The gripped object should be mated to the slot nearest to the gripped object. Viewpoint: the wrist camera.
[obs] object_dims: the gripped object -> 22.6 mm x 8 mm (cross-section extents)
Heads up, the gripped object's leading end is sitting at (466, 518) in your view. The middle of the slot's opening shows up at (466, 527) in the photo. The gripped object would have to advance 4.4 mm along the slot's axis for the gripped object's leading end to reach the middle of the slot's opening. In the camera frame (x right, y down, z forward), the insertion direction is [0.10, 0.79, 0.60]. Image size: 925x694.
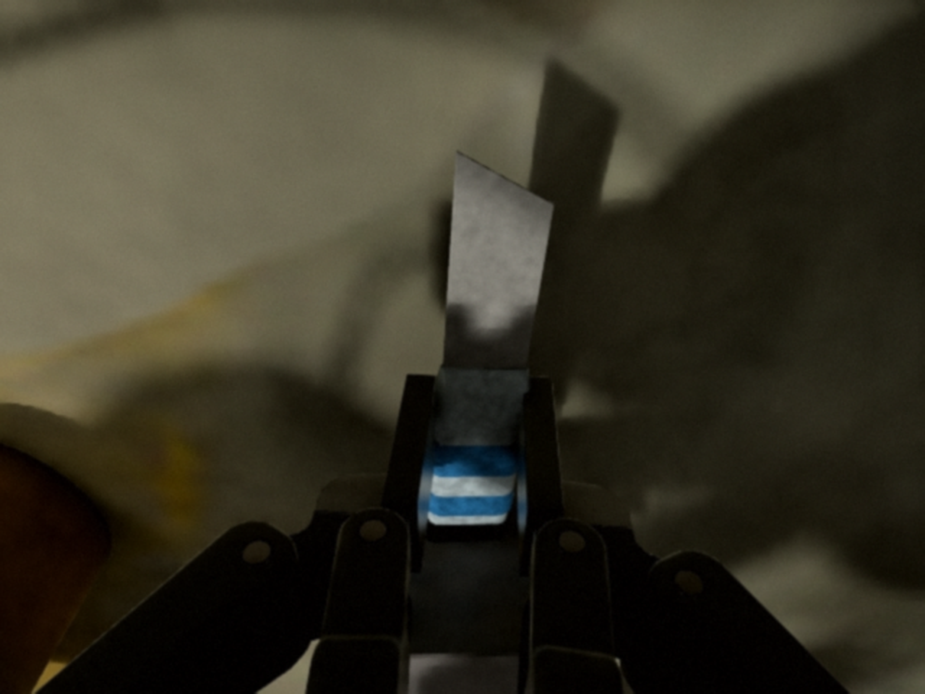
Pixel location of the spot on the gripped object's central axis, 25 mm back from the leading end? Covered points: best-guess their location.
(474, 455)
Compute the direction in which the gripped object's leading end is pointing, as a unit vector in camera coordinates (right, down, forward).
[-0.07, 0.78, 0.62]
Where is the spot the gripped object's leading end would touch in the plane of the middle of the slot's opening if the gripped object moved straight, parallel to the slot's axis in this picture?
(468, 528)
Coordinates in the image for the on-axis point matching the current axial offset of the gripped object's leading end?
(465, 517)
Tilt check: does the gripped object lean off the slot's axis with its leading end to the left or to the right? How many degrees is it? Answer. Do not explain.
10° left
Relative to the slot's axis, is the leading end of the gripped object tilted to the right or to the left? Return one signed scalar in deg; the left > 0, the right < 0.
+10
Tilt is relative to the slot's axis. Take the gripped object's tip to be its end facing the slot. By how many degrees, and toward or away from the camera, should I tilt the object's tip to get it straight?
3 degrees, toward the camera.
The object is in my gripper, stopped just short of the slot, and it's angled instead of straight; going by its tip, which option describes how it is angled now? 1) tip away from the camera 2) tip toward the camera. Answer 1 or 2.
1
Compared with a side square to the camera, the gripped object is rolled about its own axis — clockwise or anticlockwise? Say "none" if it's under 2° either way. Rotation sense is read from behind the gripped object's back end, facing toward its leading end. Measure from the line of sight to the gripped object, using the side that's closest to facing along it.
anticlockwise
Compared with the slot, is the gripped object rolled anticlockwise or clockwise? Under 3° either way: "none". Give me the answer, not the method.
anticlockwise
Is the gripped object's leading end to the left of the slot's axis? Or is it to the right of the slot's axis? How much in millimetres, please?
0.4 mm right
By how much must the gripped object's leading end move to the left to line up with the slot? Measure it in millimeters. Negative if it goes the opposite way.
+0.4
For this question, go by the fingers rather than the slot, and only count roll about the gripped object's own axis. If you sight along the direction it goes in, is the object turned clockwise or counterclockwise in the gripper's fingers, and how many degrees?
Counterclockwise, 7 degrees
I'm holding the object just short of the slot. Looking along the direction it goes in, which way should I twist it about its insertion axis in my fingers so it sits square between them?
Clockwise
